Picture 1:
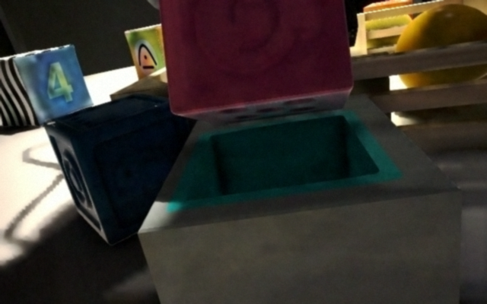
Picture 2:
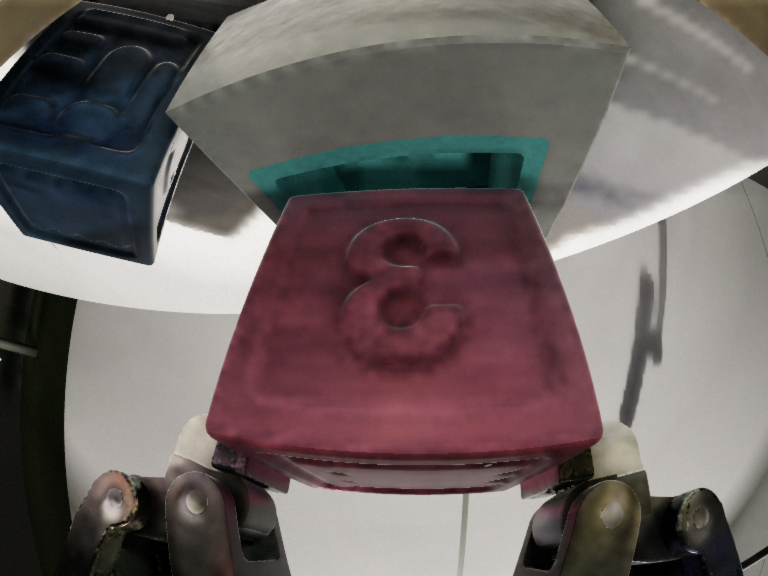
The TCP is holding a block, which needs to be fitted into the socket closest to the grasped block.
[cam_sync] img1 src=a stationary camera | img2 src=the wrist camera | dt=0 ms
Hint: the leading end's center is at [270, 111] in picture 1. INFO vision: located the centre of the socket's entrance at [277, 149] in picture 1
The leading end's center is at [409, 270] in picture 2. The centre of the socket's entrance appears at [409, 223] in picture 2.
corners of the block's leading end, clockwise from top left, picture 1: [169, 114], [355, 88], [344, 109], [217, 126]
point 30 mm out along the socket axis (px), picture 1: [263, 66]
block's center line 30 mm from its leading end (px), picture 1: [260, 26]
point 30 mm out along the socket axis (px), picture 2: [410, 328]
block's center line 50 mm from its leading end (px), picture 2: [405, 465]
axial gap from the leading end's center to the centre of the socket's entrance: 14 mm
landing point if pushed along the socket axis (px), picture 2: [408, 223]
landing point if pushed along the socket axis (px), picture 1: [276, 149]

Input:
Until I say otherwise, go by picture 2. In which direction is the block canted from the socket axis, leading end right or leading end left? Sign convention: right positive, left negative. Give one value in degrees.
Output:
1

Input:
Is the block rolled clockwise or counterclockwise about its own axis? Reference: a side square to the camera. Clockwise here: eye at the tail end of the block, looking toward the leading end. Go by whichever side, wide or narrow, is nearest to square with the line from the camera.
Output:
counterclockwise

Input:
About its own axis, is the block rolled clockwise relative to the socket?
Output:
yes

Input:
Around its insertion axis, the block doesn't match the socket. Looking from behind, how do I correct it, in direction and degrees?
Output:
Counter-clockwise by 6°

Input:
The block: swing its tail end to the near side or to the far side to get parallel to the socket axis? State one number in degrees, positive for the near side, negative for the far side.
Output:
-23

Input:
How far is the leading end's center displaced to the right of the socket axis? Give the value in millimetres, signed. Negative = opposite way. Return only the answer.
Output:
0
